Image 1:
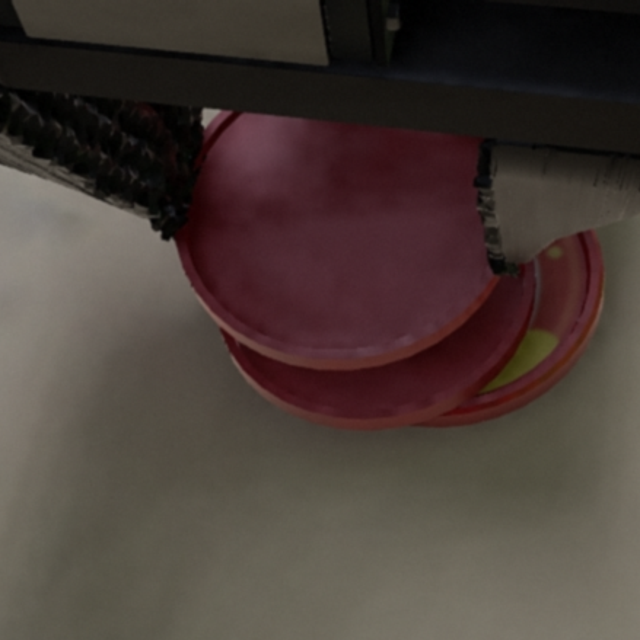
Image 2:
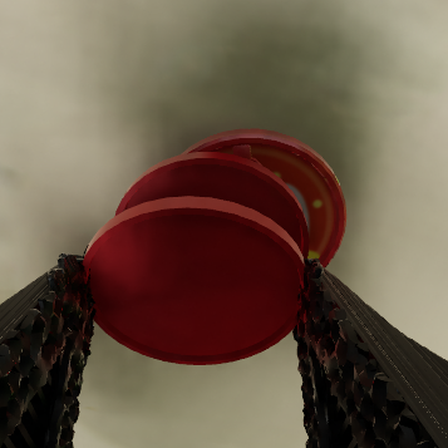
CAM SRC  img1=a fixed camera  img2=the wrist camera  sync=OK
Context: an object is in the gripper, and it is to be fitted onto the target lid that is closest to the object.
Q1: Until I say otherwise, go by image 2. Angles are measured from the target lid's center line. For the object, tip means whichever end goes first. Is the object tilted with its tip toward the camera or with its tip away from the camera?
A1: It's tilted 5.7° with its tip toward the camera.

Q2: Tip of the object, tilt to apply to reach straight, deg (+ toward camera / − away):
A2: -5.7°

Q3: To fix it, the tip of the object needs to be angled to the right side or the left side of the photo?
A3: It needs to be angled to the right side.

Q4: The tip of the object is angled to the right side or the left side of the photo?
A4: It is angled to the left side.

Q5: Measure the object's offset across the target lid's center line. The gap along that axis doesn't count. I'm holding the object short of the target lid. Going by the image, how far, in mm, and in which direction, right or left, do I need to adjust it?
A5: 2.2 mm, right

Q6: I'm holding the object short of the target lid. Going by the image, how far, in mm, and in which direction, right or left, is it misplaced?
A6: 2.2 mm, left

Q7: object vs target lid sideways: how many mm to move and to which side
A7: 2.2 mm, right
